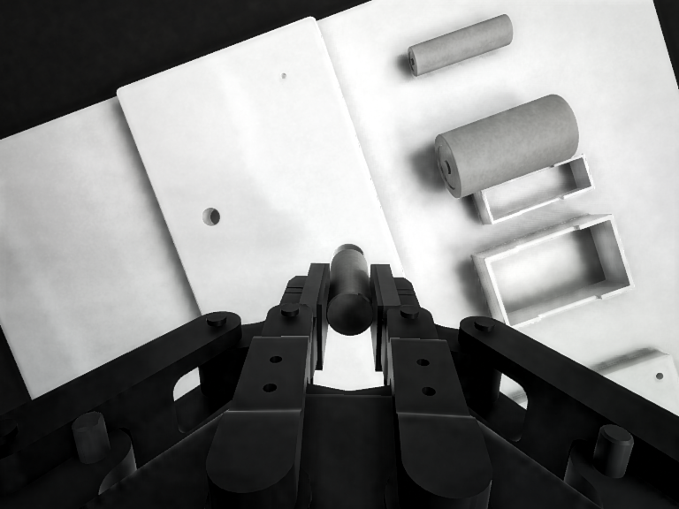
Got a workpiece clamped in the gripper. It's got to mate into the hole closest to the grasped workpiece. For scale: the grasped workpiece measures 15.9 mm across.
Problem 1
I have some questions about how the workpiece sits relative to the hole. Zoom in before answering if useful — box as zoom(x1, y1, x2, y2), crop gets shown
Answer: zoom(300, 210, 410, 320)
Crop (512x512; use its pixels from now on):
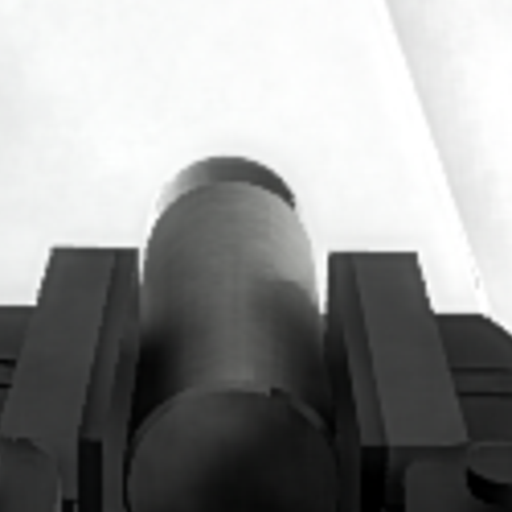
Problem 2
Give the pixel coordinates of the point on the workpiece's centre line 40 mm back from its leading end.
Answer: x=232, y=435
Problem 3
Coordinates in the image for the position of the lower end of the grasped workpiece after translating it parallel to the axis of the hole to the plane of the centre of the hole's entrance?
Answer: x=225, y=232
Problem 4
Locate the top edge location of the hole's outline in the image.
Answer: x=226, y=155
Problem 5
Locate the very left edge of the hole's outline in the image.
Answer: x=148, y=233
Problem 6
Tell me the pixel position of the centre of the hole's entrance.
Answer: x=225, y=233
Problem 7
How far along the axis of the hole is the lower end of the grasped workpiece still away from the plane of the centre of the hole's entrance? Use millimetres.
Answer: Can't tell exactly when looking along the axis: about 26 to 49 mm. A side view would help.
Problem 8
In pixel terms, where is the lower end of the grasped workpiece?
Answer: x=228, y=261
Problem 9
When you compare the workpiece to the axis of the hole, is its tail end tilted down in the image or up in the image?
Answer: Down
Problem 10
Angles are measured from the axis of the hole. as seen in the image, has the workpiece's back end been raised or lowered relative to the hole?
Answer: it's been lowered.
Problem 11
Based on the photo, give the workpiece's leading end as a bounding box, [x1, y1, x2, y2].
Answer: [144, 179, 313, 340]
